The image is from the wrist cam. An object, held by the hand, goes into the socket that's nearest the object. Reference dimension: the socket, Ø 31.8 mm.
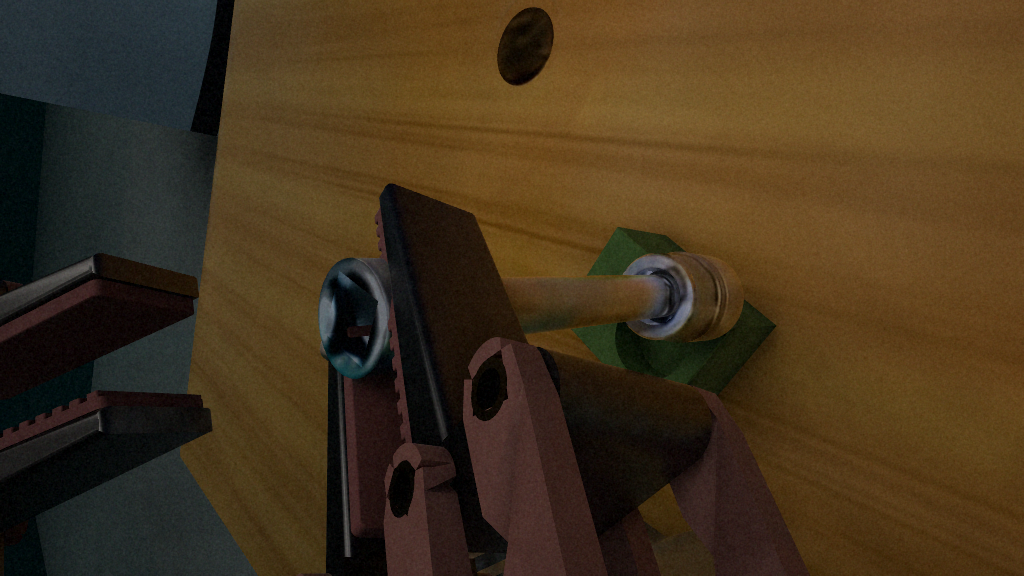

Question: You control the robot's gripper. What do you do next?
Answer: Tilt the object's tail end 3.4 degrees further from the camera, pivoting on its leading end. Shift the object 15.3 mm toward the bottom of the picture and 24.9 mm further from the camera. Then guide it straight in.
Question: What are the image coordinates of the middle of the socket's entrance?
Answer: (648, 339)
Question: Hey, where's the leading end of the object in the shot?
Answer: (702, 297)
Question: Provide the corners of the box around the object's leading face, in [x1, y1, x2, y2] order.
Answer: [663, 255, 744, 340]
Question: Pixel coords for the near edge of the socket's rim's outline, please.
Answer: (685, 339)
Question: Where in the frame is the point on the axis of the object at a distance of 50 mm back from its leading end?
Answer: (630, 295)
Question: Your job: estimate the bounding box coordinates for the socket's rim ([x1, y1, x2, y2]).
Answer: [615, 298, 685, 380]
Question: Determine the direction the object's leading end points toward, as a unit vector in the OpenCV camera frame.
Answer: [0.67, 0.03, 0.75]
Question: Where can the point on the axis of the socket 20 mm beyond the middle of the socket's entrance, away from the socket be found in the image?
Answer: (619, 341)
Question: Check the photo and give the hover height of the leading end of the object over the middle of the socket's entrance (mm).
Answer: 3.8 mm
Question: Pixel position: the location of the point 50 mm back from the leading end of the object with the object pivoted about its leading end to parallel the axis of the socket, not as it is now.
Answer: (621, 294)
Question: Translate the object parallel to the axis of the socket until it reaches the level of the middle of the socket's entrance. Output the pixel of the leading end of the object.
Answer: (707, 298)
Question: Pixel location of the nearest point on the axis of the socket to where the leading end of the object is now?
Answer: (643, 339)
